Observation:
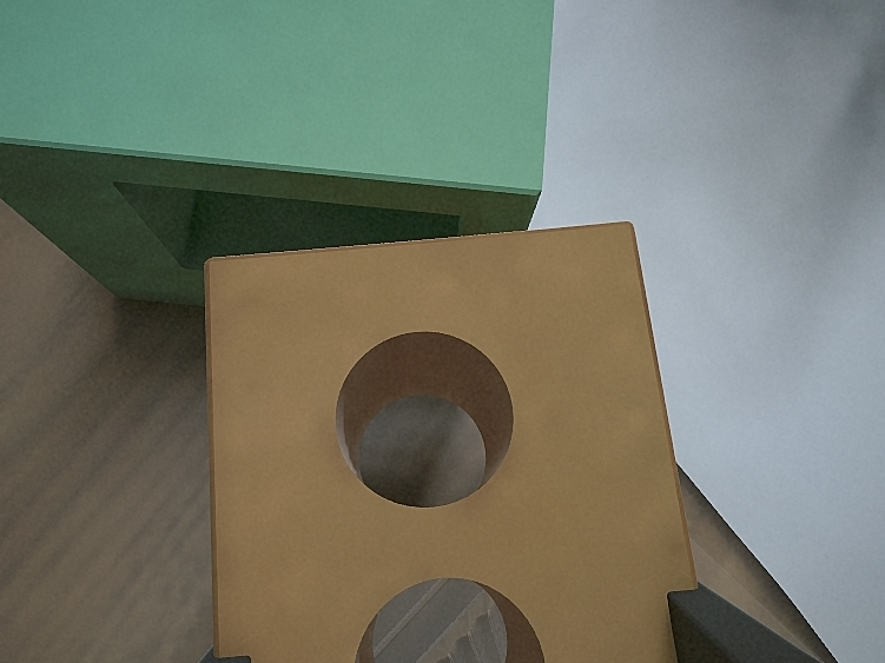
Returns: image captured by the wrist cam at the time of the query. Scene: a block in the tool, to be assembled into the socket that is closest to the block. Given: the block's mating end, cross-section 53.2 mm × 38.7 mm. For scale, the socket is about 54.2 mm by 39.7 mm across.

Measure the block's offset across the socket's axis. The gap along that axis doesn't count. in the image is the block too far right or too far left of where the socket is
too far right
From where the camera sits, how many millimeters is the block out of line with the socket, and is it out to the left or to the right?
19.0 mm, to the right
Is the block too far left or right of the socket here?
right
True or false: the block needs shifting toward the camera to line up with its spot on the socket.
False
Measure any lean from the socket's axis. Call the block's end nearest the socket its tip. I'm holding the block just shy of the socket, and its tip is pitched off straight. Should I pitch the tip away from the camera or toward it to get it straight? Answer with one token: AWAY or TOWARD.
TOWARD
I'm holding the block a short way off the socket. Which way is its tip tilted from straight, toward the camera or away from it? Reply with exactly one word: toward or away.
away
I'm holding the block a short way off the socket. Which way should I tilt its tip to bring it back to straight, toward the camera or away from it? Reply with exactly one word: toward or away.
toward
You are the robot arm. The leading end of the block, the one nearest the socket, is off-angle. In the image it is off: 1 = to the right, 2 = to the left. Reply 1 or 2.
2
